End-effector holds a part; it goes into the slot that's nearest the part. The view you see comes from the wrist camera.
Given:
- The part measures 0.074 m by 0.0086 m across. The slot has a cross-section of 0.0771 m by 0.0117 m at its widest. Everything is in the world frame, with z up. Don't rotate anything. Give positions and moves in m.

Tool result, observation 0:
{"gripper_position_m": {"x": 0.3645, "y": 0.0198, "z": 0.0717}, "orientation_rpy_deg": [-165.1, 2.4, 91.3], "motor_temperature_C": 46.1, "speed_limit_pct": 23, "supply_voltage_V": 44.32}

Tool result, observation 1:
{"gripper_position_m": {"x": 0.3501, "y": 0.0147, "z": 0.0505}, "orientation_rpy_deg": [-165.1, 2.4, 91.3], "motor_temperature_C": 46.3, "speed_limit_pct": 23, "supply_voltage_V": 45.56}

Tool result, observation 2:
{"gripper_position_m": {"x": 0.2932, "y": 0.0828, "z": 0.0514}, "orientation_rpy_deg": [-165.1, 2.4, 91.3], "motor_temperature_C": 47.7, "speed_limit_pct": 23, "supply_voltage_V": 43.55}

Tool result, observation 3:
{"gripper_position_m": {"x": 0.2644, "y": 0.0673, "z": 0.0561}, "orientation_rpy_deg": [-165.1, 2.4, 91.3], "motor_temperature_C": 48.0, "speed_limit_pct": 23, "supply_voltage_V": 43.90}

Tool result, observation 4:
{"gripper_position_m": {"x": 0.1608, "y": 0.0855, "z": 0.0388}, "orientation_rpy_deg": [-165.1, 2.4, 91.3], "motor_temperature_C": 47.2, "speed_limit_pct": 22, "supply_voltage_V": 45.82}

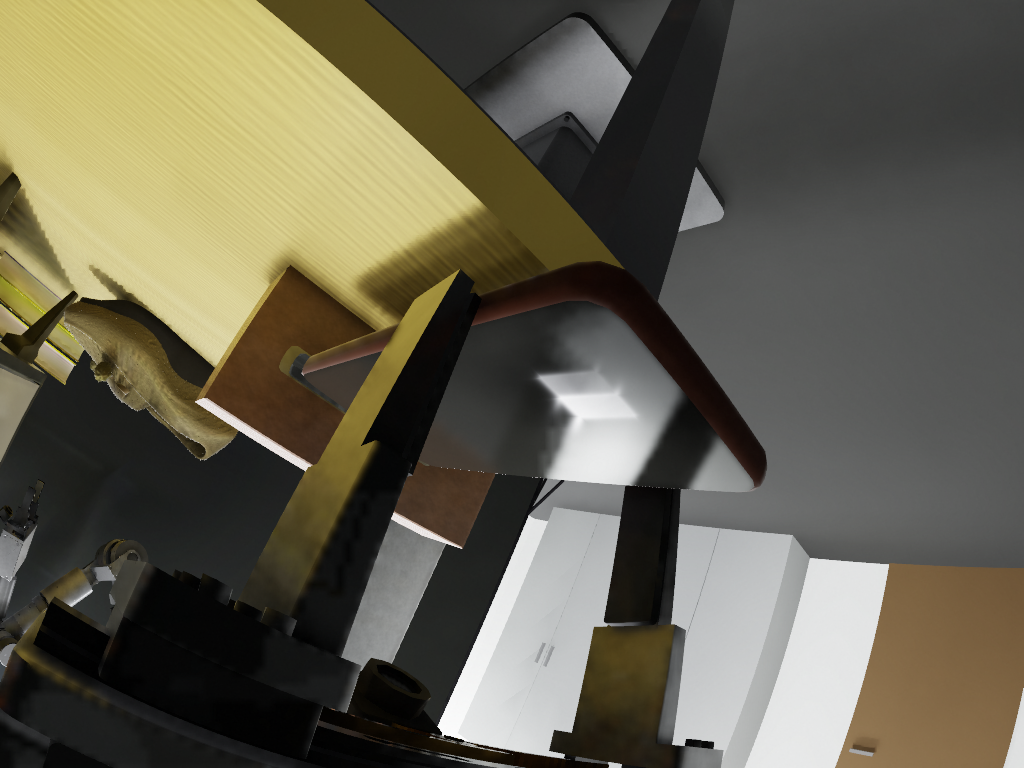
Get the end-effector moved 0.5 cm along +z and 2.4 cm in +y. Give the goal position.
{"x": 0.1608, "y": 0.1095, "z": 0.0438}
